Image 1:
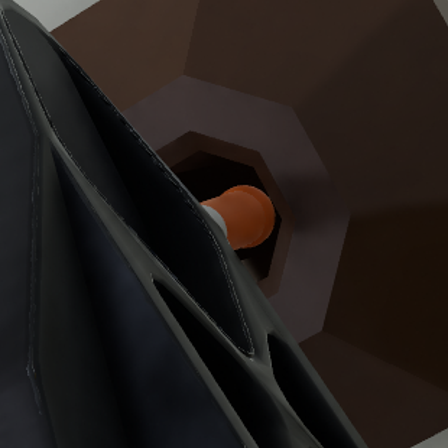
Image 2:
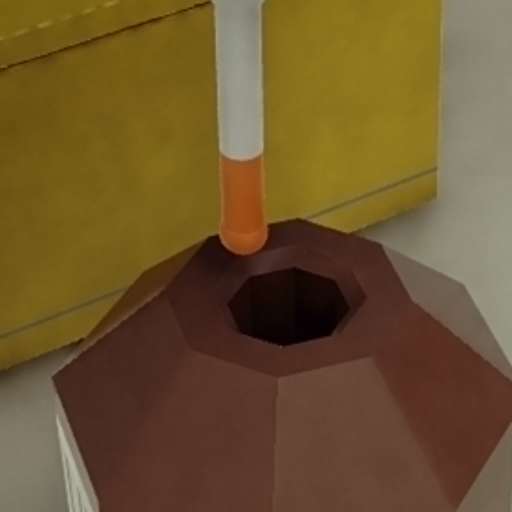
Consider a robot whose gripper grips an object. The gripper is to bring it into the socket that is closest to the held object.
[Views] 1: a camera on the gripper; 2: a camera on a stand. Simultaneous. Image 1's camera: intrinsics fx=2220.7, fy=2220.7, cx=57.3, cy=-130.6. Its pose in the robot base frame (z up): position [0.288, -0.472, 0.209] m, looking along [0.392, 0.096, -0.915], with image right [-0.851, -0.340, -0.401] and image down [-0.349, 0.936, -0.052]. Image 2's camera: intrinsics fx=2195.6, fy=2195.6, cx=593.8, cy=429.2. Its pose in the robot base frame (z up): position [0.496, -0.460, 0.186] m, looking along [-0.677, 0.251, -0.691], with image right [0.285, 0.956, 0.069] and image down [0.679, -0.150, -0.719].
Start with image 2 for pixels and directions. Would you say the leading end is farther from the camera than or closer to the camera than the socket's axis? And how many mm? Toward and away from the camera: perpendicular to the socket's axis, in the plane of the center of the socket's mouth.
3.6 mm farther
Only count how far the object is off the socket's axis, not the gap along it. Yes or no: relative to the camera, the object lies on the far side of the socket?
Yes
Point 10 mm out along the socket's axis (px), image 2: [285, 213]
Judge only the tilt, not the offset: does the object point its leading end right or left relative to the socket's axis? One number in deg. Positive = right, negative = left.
-1
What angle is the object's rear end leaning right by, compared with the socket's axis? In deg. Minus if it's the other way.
1
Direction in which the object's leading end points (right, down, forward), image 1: [0.39, 0.02, 0.92]
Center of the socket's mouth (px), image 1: [202, 228]
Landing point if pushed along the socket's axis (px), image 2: [245, 272]
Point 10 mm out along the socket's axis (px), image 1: [156, 241]
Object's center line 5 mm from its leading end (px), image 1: [232, 221]
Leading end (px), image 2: [244, 249]
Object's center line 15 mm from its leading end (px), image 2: [240, 120]
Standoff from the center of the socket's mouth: 2.9 mm
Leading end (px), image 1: [253, 212]
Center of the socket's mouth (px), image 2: [288, 294]
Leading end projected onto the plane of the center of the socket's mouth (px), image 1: [266, 209]
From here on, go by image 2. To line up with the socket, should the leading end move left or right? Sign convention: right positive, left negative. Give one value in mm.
4.0
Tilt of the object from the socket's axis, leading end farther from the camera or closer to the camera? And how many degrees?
1° closer
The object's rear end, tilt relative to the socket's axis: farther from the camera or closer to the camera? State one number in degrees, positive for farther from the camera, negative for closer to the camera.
1
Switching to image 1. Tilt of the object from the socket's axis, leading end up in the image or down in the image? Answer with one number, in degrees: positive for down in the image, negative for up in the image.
-2
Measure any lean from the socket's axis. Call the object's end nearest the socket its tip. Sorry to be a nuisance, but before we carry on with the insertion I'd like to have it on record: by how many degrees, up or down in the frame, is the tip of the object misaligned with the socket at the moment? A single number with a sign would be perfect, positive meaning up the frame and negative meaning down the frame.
+2°
